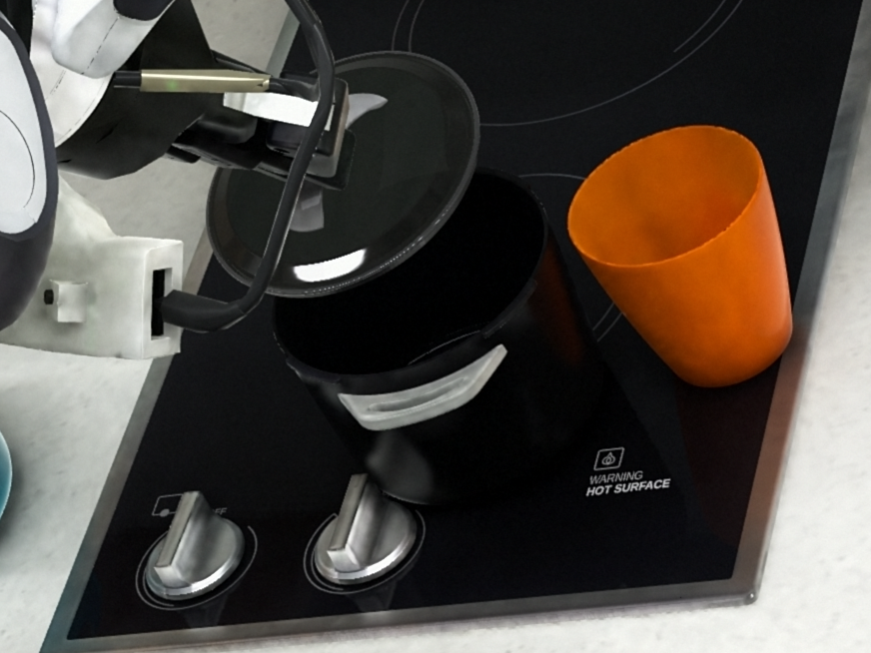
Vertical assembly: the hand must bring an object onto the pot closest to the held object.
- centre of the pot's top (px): (408, 270)
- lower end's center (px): (345, 177)
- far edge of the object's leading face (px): (299, 92)
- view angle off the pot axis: 54°
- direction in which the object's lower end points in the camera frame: [0.42, 0.58, 0.70]
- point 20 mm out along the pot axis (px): (388, 233)
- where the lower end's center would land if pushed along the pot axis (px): (400, 282)
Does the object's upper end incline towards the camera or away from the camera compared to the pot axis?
towards
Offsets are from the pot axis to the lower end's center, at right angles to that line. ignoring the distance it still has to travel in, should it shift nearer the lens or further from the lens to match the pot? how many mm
further from the lens, 4.0 mm
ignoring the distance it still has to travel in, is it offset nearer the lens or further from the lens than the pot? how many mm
nearer the lens, 4.0 mm
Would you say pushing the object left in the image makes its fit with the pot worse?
Yes
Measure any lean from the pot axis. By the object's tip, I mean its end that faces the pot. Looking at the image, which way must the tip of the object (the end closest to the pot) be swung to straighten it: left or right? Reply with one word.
left
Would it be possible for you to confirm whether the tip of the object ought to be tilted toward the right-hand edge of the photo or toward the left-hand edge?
It ought to be tilted toward the left-hand edge.
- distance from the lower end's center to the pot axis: 6.2 mm
